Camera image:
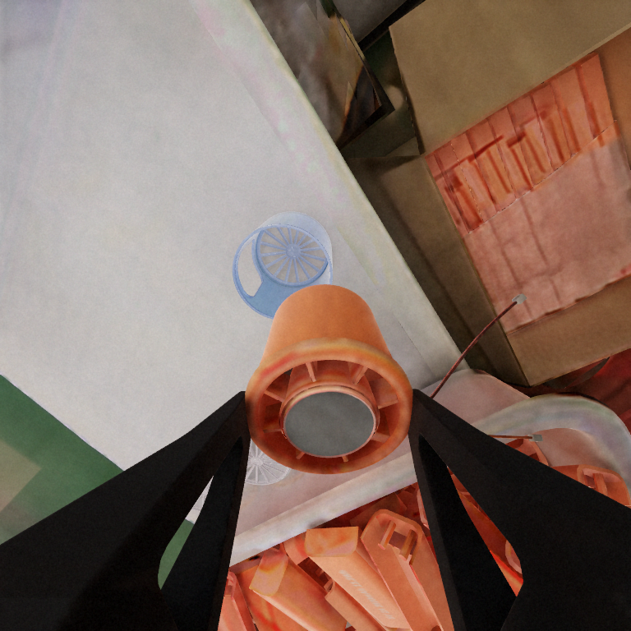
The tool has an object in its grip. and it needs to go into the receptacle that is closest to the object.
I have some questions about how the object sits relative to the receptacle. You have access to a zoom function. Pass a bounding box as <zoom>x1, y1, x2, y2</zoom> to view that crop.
<zoom>150, 140, 490, 480</zoom>
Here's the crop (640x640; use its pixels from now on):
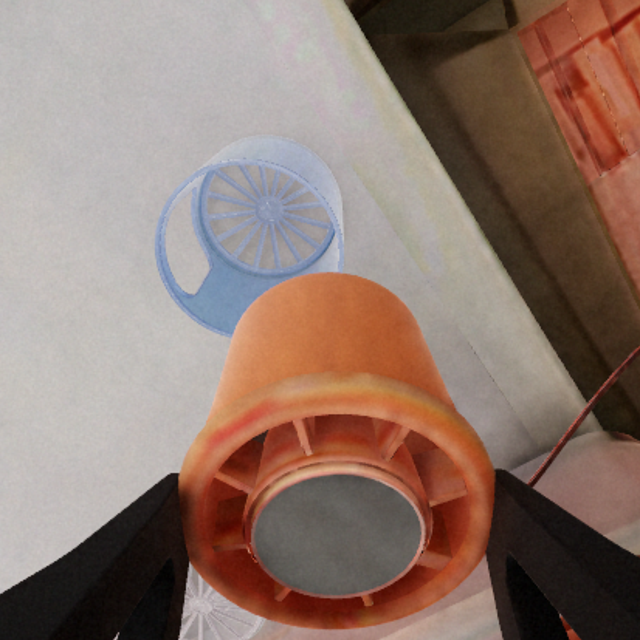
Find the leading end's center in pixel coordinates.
[327, 361]
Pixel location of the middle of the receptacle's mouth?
[248, 256]
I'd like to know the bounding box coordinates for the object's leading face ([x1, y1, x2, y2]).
[229, 271, 424, 438]
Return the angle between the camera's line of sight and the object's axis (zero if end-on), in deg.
31
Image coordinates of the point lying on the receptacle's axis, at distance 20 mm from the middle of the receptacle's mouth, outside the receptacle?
[238, 280]
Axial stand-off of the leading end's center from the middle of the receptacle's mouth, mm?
34.4 mm
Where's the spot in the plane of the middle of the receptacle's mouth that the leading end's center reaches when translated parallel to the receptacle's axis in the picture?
[330, 307]
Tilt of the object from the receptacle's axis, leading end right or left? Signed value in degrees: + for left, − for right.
4
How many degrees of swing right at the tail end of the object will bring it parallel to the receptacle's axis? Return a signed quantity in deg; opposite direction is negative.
-4
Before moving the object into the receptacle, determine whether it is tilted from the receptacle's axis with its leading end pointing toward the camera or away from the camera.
toward
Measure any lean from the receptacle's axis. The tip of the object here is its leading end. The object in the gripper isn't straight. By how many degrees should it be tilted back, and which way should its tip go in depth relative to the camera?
2°, tip away from the camera
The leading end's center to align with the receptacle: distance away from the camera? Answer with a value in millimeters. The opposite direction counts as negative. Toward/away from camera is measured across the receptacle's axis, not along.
-10.3
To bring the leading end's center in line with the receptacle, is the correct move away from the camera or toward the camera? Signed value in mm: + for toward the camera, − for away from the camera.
10.3
